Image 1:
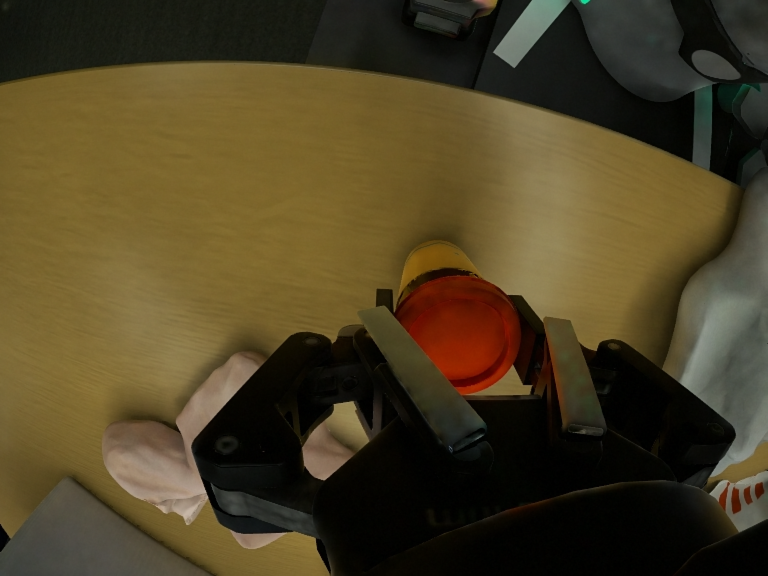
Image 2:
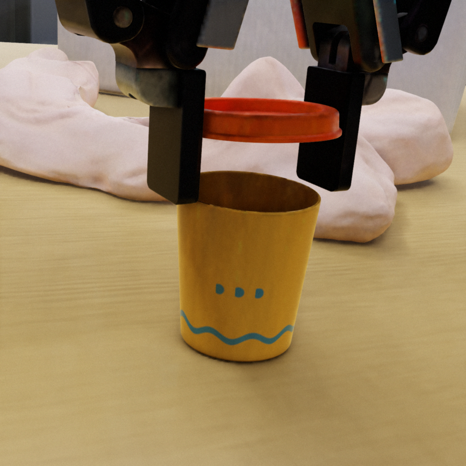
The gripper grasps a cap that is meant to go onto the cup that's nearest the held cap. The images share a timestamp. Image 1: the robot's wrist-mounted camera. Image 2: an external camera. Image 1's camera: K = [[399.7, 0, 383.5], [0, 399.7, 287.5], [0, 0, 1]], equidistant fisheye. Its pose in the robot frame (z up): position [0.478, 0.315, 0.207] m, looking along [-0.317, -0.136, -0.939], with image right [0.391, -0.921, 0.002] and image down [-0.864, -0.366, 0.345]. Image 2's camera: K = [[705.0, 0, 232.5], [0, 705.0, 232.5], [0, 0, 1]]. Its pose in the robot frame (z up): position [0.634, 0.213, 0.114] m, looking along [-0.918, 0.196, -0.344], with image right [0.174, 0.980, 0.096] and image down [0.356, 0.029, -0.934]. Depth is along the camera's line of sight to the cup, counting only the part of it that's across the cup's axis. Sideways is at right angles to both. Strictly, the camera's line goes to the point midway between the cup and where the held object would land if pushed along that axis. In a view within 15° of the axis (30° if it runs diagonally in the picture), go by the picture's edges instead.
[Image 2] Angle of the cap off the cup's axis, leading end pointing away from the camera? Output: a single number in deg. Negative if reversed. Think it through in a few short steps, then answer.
Leading end at x=255, y=130
10 mm back along its center line: x=256, y=98
If it were straight, that would be at x=258, y=98
The difference has a component of 0.3 px further from the camera
At about 0.53 px/mm, that's 0.3 / 0.53 = 0.6 mm
Its rear end leans asin(0.6 / 10) = 3° that way, so its leading end points nearer to the camera
=> -3
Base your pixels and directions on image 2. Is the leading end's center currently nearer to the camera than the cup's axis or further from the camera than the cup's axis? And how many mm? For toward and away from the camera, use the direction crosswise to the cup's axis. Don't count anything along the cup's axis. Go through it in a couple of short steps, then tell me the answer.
Image 2: leading end at x=255, y=130, cup at x=249, y=190
Image 1: leading end at x=455, y=336, cup at x=448, y=315
Let g be the gap along the axis, d the offset away from image 2's camera, and s the offset to the right in image 2
s ≈ -0.1 mm
In image 2 it looks 18.4 mm out along the axis: 0.96 g + 0.28 d = 18.4
In image 1 it looks -0.2 mm across the axis (right is positive): -0.85 d - 0.53 s = -0.2
Solving: g = 19.1 mm, d = 0.3 mm
=> 0.3 mm further
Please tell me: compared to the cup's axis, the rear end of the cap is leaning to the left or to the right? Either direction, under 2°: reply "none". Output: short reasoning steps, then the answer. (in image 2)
Leading end at x=255, y=130
10 mm back along its center line: x=256, y=98
If it were straight, that would be at x=258, y=98
The difference has a component of 2.3 px to the left
At about 3.28 px/mm, that's 2.3 / 3.28 = 0.7 mm
Its rear end leans asin(0.7 / 10) = 4° that way, so its leading end points to the right
=> left
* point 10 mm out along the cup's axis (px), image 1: x=451, y=325
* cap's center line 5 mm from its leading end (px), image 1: x=457, y=343
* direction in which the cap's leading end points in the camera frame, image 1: [-0.03, -0.42, 0.91]
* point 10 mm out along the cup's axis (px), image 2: x=252, y=159
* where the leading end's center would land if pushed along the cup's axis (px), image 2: x=248, y=189
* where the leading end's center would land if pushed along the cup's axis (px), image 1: x=447, y=316
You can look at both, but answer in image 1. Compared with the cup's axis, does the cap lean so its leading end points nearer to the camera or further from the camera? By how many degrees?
5° nearer
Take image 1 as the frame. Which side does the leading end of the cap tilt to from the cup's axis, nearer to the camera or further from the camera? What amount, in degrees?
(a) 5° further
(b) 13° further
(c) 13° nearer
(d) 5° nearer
d
